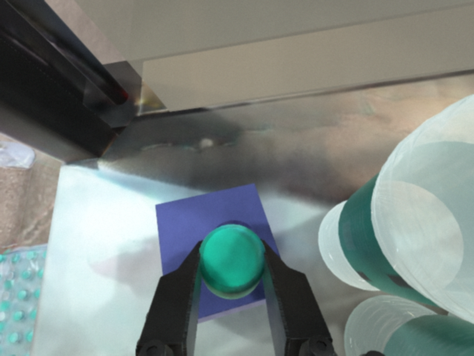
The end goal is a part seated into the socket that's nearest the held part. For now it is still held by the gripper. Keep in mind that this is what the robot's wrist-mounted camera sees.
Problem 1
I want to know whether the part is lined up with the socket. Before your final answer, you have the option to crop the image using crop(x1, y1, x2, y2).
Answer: crop(60, 116, 300, 356)
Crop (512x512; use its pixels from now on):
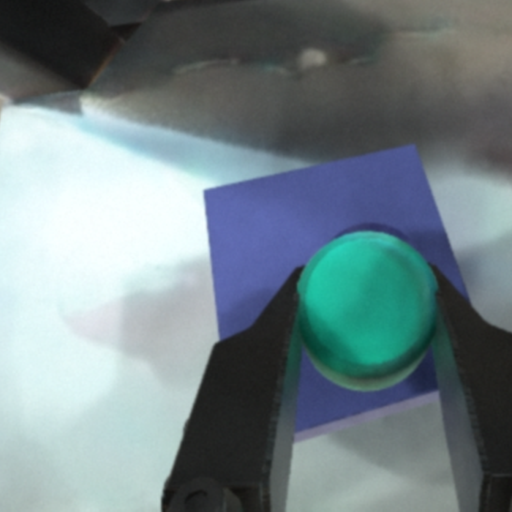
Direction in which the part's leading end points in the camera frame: [-0.04, 0.54, 0.84]
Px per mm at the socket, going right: 3.5

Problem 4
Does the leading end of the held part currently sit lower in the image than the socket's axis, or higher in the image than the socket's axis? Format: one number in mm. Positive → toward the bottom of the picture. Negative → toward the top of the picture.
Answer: 18

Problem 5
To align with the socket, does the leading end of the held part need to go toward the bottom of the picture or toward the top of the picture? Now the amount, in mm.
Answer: 18 mm up
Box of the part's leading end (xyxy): [299, 255, 432, 390]
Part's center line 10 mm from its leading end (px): (367, 307)
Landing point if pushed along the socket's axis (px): (365, 339)
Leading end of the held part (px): (366, 318)
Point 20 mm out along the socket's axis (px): (372, 250)
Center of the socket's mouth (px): (371, 274)
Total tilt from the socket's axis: 1 deg
